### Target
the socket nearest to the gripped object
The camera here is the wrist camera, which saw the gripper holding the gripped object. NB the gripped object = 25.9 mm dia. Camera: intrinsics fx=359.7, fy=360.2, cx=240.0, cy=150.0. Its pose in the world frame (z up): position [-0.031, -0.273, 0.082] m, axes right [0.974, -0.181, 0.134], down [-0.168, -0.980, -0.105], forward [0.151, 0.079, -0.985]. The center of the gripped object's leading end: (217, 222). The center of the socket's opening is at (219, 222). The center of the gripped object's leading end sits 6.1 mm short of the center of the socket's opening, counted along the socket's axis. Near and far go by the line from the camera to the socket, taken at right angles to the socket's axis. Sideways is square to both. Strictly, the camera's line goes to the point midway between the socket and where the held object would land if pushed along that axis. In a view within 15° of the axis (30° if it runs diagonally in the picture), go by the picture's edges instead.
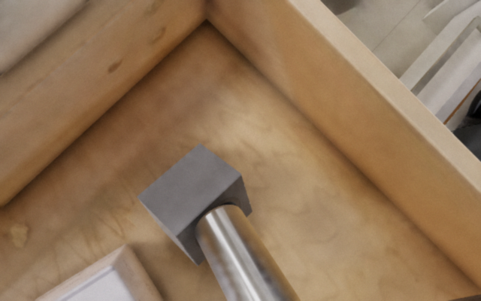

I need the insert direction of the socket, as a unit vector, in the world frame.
[-0.52, 0.64, -0.57]
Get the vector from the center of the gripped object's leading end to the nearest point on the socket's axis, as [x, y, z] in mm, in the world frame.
[4.6, -5.9, -10.9]
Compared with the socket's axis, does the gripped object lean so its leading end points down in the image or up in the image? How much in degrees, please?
up, 15 degrees
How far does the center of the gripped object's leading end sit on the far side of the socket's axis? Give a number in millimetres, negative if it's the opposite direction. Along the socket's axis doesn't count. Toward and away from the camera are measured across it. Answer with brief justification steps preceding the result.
Leading end at (217, 222), socket at (219, 222)
Gap along the axis ≈ 6.1 mm
Pushed straight in, it lands at (209, 214)
Its miss has a component of 12.2 px toward the camera
Scale that way ≈ 0.92 px/mm
Offset = 12.2 / 0.92 = 13.3 mm
Answer: -13.3
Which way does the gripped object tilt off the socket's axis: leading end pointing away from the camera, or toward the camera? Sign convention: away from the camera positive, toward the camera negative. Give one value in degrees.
7
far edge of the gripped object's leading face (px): (227, 231)
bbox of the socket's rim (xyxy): [199, 201, 237, 243]
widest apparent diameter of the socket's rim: 51 px
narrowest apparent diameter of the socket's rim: 23 px
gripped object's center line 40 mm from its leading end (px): (257, 290)
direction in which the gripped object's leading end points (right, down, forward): [-0.46, -0.60, 0.65]
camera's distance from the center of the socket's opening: 19.7 cm
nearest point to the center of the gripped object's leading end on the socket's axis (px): (226, 229)
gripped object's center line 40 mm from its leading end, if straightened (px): (278, 275)
